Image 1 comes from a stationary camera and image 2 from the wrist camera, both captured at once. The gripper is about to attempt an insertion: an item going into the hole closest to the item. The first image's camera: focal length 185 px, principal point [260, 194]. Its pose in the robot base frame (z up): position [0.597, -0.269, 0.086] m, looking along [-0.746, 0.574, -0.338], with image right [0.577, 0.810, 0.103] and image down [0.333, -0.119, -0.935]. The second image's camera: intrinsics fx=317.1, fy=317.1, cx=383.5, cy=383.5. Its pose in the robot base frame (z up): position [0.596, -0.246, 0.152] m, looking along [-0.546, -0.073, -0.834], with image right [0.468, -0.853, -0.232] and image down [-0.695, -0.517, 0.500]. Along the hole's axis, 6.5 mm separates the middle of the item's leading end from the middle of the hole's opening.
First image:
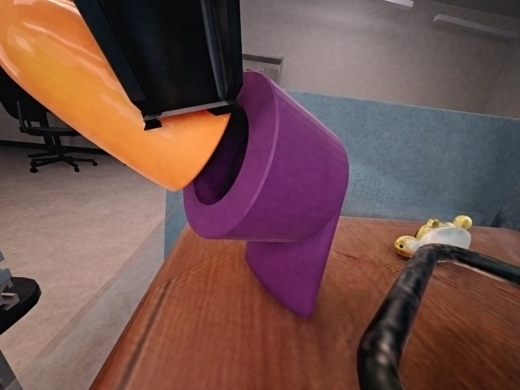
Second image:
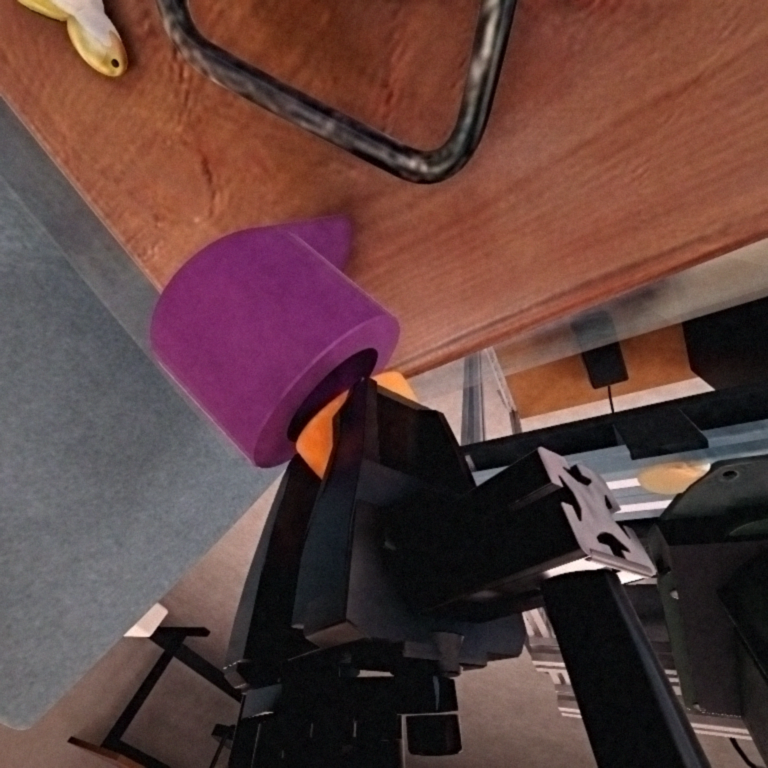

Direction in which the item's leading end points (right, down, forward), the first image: [0.70, 0.38, 0.61]
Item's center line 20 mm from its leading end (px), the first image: [135, 101]
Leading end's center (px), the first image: [202, 142]
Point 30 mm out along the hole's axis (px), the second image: [408, 464]
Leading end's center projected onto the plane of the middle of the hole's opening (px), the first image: [219, 149]
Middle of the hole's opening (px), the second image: [336, 396]
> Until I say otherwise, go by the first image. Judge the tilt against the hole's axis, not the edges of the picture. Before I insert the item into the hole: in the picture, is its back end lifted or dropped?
Lifted
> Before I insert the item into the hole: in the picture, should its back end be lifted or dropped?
Dropped
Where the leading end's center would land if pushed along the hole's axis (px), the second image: [333, 394]
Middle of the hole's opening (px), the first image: [215, 154]
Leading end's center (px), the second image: [349, 409]
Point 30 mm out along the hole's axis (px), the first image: [112, 115]
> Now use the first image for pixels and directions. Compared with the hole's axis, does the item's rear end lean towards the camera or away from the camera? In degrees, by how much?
5° away
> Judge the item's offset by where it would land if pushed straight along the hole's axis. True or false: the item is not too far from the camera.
True
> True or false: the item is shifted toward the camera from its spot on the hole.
True
